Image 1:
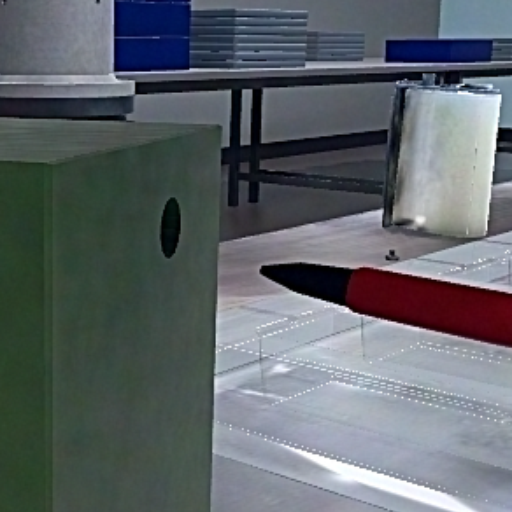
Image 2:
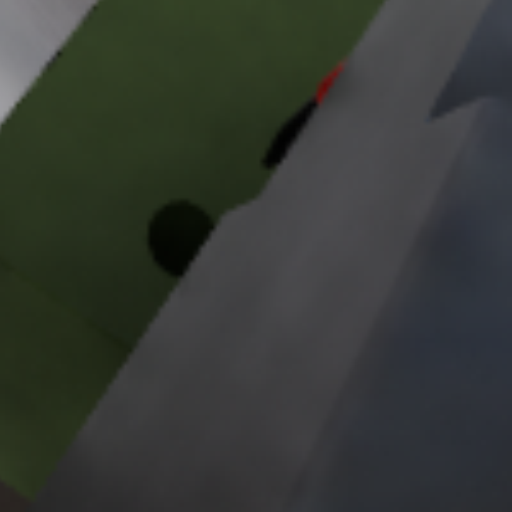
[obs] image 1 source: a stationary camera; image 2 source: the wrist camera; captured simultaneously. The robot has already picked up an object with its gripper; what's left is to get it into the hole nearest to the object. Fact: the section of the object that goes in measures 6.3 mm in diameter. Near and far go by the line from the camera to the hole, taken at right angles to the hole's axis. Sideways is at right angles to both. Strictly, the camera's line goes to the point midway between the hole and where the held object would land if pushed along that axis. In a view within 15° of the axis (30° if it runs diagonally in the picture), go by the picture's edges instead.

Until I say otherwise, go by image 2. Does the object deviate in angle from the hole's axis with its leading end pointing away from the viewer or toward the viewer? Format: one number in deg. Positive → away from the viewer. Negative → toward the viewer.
-7

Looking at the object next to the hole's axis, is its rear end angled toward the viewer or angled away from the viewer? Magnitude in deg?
Away, 7°

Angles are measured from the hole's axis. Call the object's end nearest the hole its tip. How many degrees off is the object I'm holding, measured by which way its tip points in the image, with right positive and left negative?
-5°

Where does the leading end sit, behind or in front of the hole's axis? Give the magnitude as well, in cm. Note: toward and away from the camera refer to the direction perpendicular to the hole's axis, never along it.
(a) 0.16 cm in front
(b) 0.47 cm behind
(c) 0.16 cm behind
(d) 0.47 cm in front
b

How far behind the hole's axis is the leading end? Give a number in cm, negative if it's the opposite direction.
0.47
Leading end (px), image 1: [261, 269]
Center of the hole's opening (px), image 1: [170, 227]
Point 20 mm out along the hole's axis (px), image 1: [319, 238]
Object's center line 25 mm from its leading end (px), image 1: [459, 310]
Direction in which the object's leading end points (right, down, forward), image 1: [-0.86, -0.19, 0.48]
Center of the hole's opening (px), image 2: [184, 239]
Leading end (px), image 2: [267, 162]
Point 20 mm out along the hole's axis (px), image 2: [266, 156]
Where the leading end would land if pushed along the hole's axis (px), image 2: [214, 215]
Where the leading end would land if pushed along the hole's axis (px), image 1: [165, 261]
